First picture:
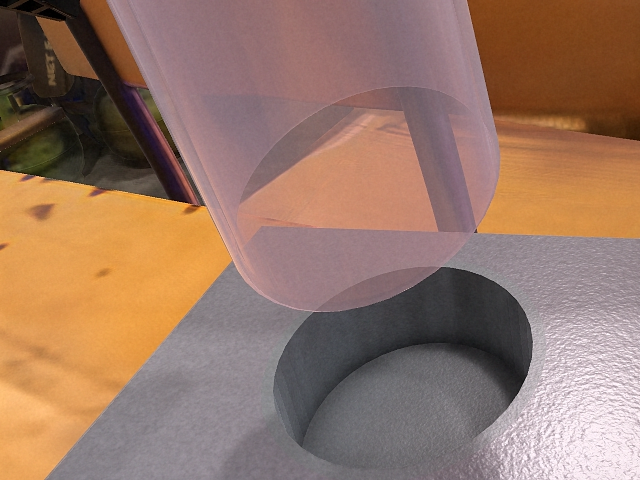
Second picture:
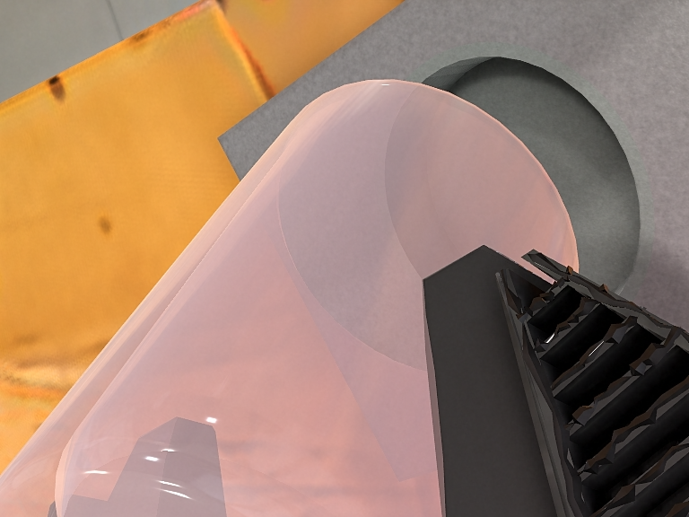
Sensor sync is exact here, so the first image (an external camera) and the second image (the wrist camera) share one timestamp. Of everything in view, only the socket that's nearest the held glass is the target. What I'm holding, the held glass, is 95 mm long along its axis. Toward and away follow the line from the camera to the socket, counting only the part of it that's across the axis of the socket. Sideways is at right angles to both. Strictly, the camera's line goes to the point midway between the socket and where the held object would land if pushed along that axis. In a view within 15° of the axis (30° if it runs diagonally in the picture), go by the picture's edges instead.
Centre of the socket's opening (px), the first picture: (400, 351)
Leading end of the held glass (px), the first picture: (360, 185)
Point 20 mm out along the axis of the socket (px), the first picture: (386, 282)
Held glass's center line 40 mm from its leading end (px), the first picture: (306, 19)
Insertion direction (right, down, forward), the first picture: [0.22, 0.84, 0.50]
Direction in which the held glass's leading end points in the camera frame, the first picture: [0.27, 0.65, 0.71]
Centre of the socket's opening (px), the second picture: (502, 202)
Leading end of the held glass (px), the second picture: (418, 240)
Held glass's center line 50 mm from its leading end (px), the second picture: (341, 404)
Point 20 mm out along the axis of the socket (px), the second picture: (474, 220)
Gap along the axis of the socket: 43 mm
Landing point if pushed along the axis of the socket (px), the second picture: (490, 198)
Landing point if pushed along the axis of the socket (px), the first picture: (394, 344)
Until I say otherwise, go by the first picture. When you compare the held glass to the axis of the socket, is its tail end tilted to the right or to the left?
Left
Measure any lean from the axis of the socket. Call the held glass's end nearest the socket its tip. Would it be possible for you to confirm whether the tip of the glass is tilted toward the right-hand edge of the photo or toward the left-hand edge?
It is tilted toward the right-hand edge.
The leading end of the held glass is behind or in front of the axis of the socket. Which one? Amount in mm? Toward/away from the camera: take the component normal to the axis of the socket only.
Behind, 3 mm
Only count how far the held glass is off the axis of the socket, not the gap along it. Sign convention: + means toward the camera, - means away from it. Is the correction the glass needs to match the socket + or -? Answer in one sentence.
The correction is +.
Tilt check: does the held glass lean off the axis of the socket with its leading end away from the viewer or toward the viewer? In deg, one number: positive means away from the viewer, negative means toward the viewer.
16
